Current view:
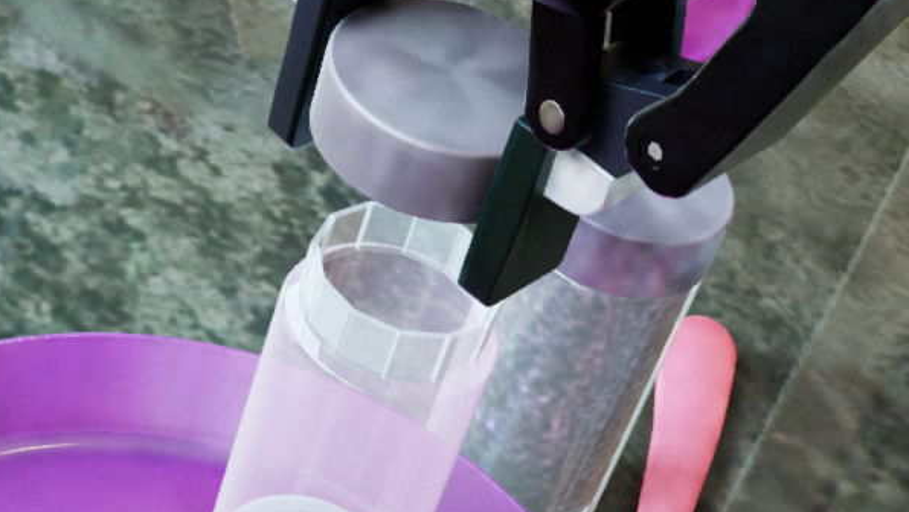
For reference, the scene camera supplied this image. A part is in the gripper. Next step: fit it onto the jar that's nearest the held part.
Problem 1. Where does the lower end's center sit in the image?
(431, 140)
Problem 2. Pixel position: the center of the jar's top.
(409, 267)
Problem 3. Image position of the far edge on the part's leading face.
(455, 72)
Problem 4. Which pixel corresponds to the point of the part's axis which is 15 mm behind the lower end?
(452, 72)
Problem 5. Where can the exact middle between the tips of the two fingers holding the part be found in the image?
(412, 205)
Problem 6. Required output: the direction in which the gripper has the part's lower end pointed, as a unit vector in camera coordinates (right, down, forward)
[-0.24, 0.73, 0.64]
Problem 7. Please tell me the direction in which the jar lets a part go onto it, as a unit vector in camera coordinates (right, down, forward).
[-0.27, 0.73, 0.63]
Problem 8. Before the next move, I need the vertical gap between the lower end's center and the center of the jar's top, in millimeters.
33.2 mm
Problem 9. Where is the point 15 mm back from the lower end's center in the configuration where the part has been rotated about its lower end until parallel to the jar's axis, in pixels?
(454, 72)
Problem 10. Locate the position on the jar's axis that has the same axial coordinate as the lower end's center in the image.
(458, 129)
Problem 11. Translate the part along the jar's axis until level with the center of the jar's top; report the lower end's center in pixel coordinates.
(383, 279)
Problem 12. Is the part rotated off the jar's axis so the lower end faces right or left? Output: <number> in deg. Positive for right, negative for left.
1
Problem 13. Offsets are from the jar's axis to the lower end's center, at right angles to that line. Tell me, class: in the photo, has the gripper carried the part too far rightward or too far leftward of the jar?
It has carried it too far leftward.
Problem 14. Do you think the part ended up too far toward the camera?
Yes
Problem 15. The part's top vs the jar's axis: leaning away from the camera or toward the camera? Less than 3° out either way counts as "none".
none
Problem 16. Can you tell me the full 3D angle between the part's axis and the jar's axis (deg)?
1°
